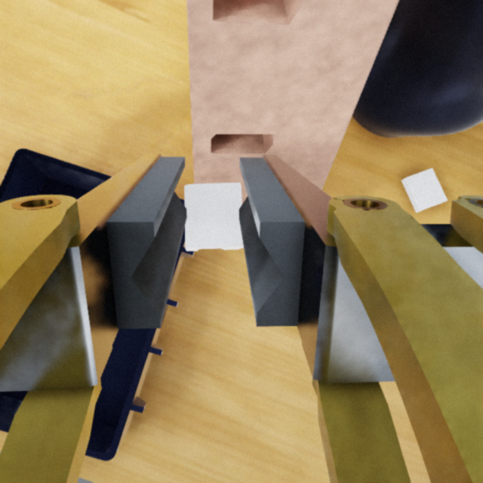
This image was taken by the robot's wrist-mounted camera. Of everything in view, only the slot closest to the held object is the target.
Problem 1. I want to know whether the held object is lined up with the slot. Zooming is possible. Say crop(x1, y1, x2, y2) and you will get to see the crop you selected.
crop(110, 90, 320, 300)
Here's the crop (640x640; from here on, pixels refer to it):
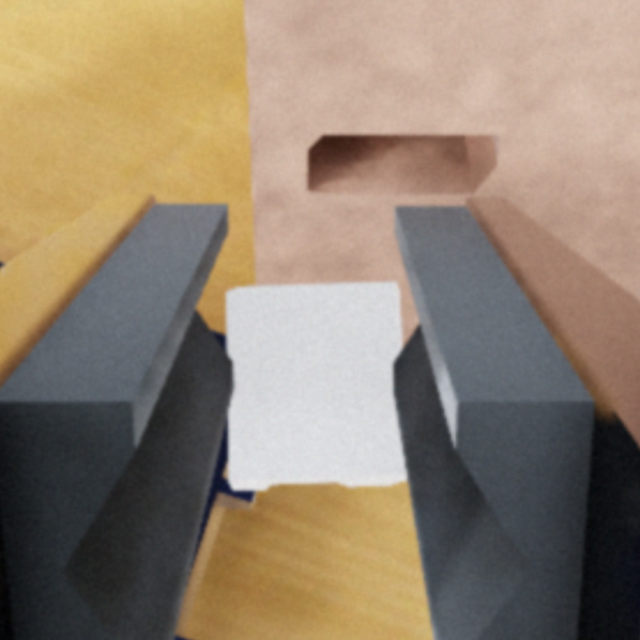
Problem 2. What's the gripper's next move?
Tilt the held object's back end 2 deg right and 17 deg towards the camera, pivoting on its leading end. Turn it 4 deg clockwise, as seen from its back end. Shift the held object 11.9 mm right and 5.2 mm away from the camera. Then guide it straight in.
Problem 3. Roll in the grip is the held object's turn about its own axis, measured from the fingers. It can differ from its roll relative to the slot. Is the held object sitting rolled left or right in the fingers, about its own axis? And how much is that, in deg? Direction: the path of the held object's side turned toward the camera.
2 deg left
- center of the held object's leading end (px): (313, 293)
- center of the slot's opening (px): (403, 165)
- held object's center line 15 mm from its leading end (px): (317, 421)
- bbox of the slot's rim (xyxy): [307, 134, 499, 194]
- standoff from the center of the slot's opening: 23.3 mm
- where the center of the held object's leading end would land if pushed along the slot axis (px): (306, 142)
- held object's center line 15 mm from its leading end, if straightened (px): (319, 404)
